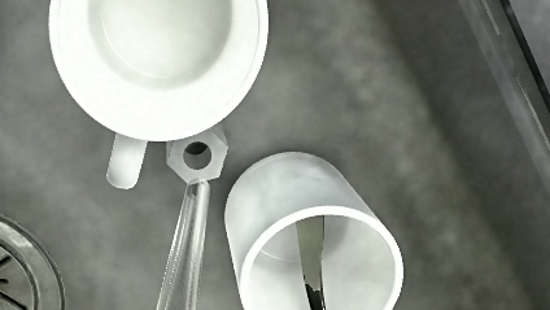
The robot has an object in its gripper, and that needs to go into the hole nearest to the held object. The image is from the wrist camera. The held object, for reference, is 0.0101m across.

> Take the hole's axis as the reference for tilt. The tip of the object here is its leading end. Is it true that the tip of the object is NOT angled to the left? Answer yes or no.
yes
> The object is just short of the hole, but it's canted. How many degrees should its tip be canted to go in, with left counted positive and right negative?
+4°
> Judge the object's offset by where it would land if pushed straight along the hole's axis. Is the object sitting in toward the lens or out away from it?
out
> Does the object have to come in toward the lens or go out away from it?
in
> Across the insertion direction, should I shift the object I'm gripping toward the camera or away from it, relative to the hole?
I should shift it toward the camera.
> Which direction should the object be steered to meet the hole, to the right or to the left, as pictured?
It should be steered to the right.
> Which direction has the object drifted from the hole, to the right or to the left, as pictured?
It has drifted to the left.
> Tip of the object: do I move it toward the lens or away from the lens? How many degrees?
Toward the lens, 5°
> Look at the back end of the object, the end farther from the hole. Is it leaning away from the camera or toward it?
Toward it
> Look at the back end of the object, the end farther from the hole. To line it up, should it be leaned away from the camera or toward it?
Away
